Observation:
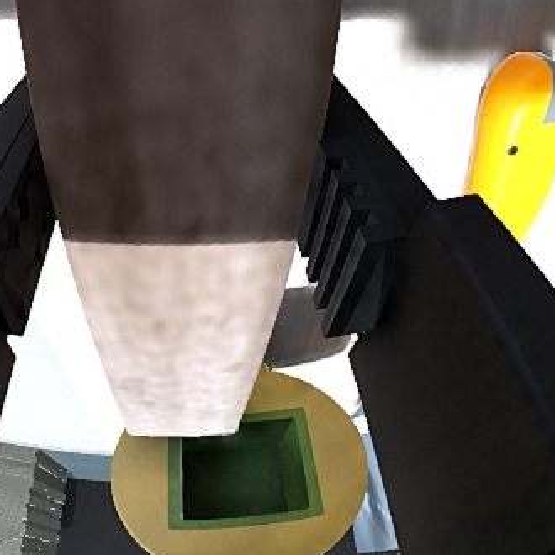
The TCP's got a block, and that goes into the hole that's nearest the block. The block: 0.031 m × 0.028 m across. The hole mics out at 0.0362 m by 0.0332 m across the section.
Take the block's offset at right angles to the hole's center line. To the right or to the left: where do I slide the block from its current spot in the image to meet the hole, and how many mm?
To the right, 21 mm

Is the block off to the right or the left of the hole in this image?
The left

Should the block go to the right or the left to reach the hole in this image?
The right

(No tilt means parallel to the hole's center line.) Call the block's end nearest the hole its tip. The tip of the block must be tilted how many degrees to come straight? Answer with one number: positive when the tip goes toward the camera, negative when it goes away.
+1.7°

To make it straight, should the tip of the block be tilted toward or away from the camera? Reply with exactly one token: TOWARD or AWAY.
TOWARD

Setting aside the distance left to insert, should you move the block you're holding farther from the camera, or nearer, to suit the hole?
Nearer
